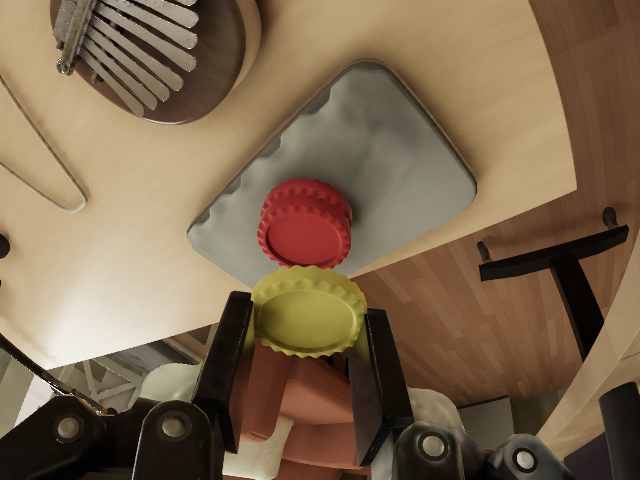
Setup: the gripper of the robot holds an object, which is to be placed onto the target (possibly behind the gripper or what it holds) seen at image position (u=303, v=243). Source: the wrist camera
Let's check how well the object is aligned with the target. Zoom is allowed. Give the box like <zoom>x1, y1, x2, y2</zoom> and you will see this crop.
<zoom>220, 160, 480, 420</zoom>
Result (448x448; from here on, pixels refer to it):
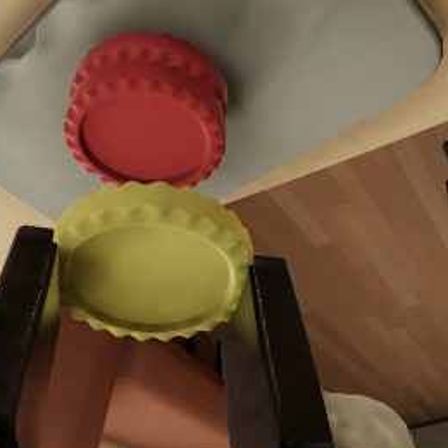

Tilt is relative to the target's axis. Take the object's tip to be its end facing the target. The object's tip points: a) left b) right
a

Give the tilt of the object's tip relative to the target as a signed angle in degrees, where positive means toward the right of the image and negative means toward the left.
-4°

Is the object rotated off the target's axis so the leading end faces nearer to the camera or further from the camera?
further

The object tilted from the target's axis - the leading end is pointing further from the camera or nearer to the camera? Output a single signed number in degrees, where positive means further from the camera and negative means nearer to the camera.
9

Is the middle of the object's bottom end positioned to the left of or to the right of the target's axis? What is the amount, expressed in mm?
4.6 mm right

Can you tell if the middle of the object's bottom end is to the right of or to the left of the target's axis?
right

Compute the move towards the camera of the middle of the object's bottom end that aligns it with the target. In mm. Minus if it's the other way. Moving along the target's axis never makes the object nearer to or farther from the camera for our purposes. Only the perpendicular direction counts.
-4.2

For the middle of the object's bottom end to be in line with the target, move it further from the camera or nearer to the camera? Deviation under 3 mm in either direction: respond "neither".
further
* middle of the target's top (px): (143, 143)
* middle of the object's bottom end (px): (150, 255)
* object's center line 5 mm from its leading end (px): (149, 279)
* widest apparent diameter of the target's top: 163 px
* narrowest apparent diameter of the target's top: 113 px
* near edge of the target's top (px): (152, 81)
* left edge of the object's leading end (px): (50, 242)
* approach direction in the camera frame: [0.10, -0.71, 0.70]
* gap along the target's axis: 27.5 mm
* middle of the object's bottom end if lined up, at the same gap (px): (120, 264)
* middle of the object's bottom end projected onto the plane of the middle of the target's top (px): (169, 132)
